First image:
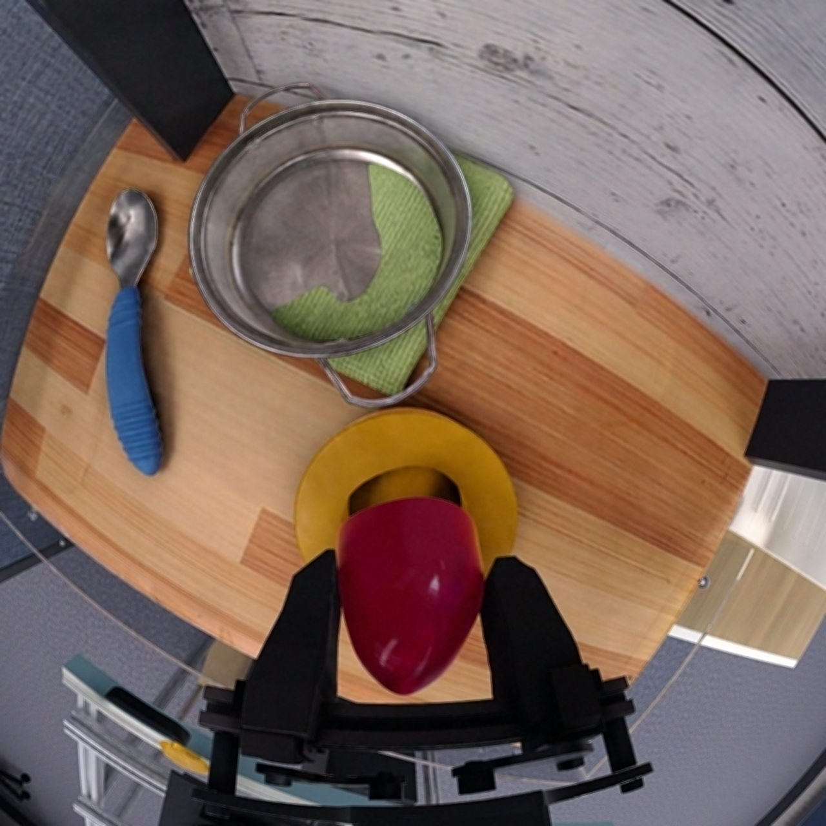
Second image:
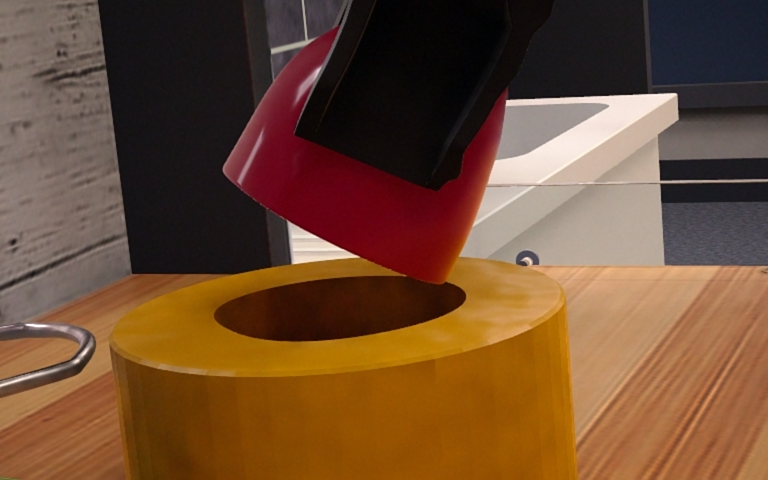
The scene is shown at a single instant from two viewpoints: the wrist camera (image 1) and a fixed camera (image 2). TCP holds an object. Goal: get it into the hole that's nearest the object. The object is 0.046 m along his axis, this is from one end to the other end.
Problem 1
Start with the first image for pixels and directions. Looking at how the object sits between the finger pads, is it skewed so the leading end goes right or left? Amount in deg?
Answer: 0 deg
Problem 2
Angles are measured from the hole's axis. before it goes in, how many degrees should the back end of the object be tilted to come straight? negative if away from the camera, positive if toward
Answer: +32°
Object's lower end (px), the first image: (407, 542)
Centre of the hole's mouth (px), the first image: (406, 526)
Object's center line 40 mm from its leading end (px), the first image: (414, 667)
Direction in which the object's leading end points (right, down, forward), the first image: [-0.05, -0.57, 0.82]
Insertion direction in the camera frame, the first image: [-0.03, -0.05, 1.00]
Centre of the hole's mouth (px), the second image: (337, 305)
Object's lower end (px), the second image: (331, 225)
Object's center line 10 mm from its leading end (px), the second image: (357, 172)
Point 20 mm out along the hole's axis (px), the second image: (325, 189)
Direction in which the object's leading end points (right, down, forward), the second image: [-0.45, 0.89, 0.11]
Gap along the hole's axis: 13.7 mm
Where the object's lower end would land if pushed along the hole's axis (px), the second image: (338, 305)
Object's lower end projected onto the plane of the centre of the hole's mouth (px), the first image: (407, 527)
